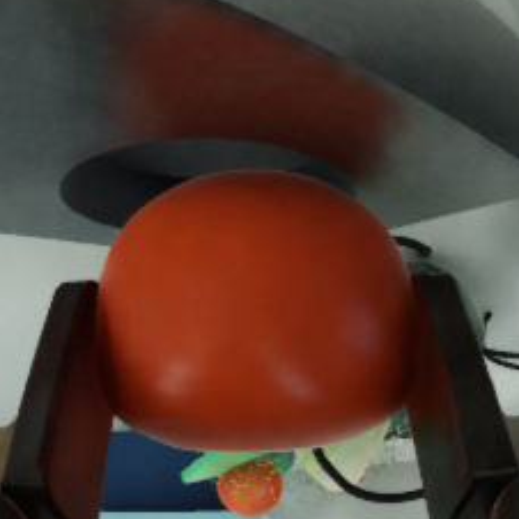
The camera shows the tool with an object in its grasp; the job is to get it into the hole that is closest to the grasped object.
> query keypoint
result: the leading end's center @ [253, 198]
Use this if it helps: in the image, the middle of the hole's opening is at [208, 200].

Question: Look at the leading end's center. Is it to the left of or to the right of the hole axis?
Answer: Right
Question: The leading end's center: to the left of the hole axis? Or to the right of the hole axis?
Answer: Right
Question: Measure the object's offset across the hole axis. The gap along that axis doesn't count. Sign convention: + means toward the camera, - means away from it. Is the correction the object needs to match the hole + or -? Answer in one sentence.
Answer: The correction is -.
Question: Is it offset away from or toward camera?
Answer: Toward
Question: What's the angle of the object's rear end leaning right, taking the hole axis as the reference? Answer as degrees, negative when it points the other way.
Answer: 0
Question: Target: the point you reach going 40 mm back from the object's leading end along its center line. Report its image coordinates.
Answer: [256, 419]
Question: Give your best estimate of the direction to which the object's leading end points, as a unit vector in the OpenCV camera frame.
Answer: [-0.03, -1.00, 0.07]
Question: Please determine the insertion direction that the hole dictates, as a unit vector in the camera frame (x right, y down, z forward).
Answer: [-0.02, -1.00, 0.08]
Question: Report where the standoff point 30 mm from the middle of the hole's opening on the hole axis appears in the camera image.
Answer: [207, 360]
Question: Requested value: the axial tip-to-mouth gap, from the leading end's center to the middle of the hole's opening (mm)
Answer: 0.7 mm
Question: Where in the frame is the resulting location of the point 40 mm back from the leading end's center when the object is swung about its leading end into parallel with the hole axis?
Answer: [255, 420]
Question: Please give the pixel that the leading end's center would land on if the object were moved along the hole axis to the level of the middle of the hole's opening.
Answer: [253, 194]
